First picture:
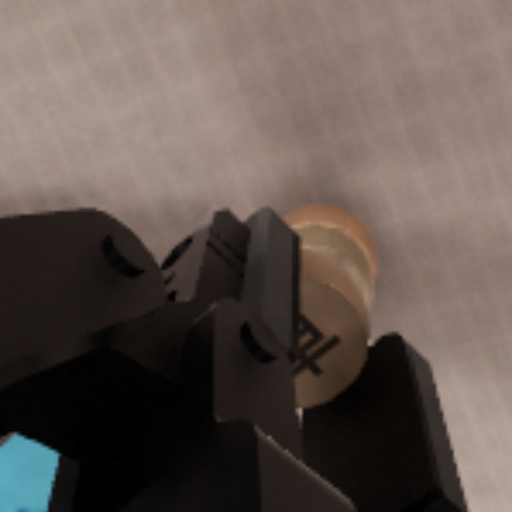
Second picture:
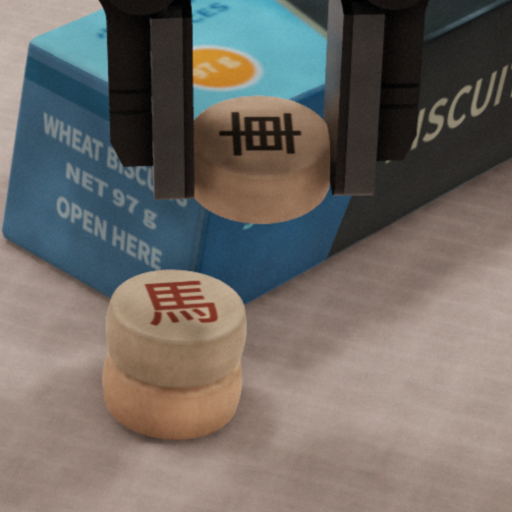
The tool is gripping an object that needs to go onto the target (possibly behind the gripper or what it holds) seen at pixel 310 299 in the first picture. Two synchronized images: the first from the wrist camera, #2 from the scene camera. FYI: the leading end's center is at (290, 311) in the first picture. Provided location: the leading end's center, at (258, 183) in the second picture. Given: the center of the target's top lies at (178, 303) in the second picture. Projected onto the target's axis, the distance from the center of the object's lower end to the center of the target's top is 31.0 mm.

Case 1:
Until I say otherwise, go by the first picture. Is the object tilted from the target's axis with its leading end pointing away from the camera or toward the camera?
away
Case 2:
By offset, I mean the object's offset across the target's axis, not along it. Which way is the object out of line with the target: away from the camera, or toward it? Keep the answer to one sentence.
It is out of line toward the camera.
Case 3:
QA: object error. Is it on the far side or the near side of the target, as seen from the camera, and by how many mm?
Near side, 15 mm
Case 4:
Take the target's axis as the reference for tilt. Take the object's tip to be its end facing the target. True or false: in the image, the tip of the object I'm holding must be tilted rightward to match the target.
True
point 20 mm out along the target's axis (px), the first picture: (300, 353)
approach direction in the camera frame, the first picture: [0.17, -0.35, 0.92]
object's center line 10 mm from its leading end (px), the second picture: (259, 135)
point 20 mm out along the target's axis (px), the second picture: (185, 207)
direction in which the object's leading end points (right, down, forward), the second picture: [-0.01, 0.83, 0.55]
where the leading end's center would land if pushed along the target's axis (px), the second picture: (244, 336)
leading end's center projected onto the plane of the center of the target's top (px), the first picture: (309, 232)
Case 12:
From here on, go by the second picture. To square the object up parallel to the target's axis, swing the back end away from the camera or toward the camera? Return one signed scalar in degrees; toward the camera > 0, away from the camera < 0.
-6
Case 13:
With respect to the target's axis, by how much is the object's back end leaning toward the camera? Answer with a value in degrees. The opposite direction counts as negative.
+6
